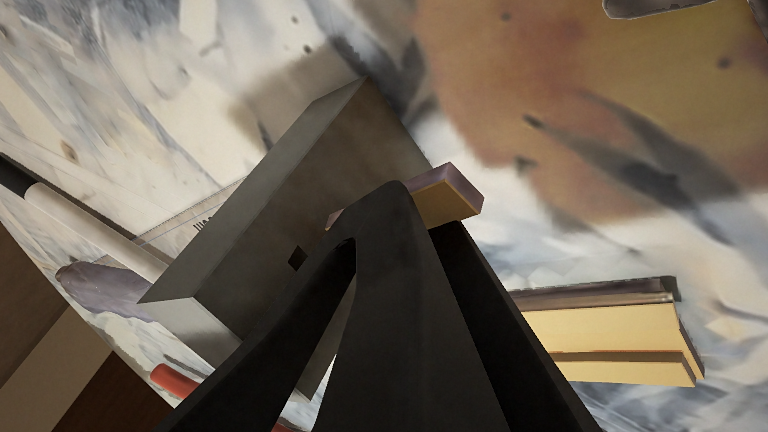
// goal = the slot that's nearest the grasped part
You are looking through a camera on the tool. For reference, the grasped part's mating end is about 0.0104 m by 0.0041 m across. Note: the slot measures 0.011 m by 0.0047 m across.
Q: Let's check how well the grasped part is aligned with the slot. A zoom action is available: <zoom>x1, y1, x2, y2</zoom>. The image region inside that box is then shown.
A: <zoom>260, 130, 490, 360</zoom>
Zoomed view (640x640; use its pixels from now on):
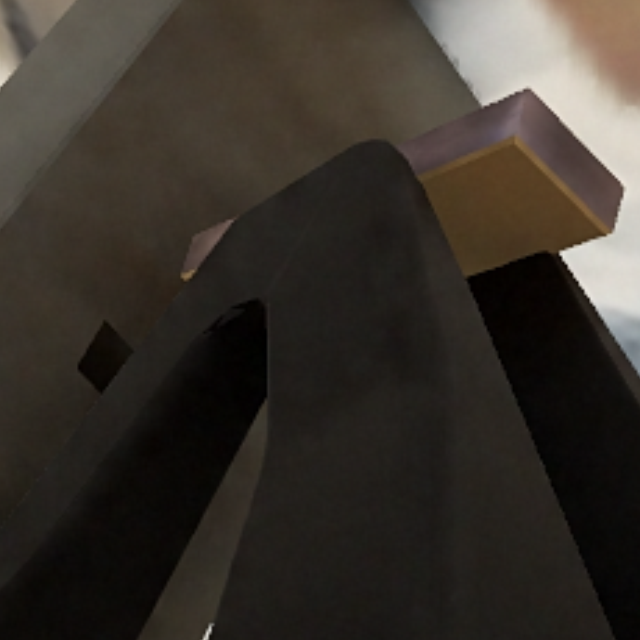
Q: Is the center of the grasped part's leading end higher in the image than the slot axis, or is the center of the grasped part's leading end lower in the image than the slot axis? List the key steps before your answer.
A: Leading end at (222,297), slot at (135,390)
Gap along the axis ≈ 3.9 mm
Pushed straight in, it lands at (190,303)
Its miss has a component of 76.5 px up in the image
Scale that way ≈ 12.81 px/mm
Offset = 76.5 / 12.81 = 6.0 mm
Answer: higher
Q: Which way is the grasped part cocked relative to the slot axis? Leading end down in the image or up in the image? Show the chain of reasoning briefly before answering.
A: Leading end at (222,297)
30 mm back along its center line: (523,188)
If it were straight, that would be at (535,234)
The difference has a component of 47.4 px up in the image
At about 15.54 px/mm, that's 47.4 / 15.54 = 3.1 mm
Its tail end leans asin(3.1 / 30) = 6° that way, so its leading end points down in the image
Answer: down
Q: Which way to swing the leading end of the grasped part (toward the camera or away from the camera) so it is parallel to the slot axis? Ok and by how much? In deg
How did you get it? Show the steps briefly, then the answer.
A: If it were straight, the grasped part would be seen about 43° from end-on
It's seen about 43° from end-on
Its tail end leans 43 - 43 = 0°
Answer: 0°
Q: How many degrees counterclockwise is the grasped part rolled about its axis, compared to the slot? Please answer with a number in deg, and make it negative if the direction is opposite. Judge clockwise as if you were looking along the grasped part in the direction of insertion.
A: 8
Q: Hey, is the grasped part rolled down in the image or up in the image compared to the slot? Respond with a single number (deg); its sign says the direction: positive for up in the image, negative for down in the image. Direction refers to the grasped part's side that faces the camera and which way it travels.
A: -8
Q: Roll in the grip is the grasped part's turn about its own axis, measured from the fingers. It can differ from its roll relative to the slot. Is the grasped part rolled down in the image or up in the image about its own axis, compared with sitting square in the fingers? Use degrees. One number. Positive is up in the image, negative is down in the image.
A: 0
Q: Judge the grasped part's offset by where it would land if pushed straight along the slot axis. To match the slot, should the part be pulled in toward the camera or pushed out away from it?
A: Pulled in
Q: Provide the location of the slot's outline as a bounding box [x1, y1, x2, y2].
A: [73, 319, 193, 461]
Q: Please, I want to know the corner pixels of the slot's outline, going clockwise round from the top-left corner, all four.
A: (104,319), (193,414), (165,461), (73,365)
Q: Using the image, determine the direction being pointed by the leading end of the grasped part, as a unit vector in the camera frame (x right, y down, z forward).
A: [-0.70, 0.26, 0.66]
